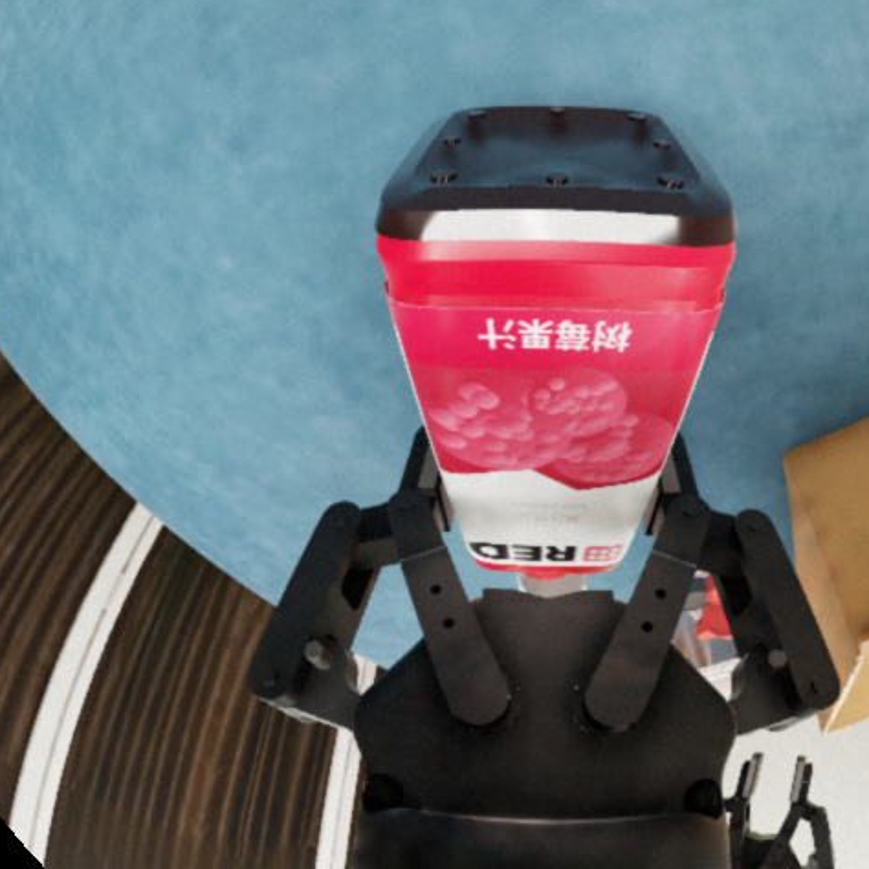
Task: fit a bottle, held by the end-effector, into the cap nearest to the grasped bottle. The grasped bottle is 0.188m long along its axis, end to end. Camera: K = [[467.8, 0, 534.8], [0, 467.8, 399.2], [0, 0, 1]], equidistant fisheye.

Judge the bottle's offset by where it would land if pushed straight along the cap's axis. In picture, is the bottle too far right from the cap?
No
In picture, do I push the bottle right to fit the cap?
Yes
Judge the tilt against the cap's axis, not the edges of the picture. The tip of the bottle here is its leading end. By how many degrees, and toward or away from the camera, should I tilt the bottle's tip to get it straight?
11 degrees, toward the camera.
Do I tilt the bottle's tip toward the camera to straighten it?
Yes.
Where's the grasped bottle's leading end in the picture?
(546, 548)
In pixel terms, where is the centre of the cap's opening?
(553, 569)
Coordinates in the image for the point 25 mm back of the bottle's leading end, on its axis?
(546, 528)
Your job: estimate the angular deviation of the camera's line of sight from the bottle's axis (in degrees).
21
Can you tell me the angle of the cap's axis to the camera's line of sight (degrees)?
30
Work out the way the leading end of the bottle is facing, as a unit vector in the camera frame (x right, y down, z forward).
[0.01, 0.64, 0.77]
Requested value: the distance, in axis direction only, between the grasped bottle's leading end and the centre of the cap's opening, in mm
20
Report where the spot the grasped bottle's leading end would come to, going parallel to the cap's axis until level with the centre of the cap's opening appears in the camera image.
(545, 569)
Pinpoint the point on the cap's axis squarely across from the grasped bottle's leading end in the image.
(554, 549)
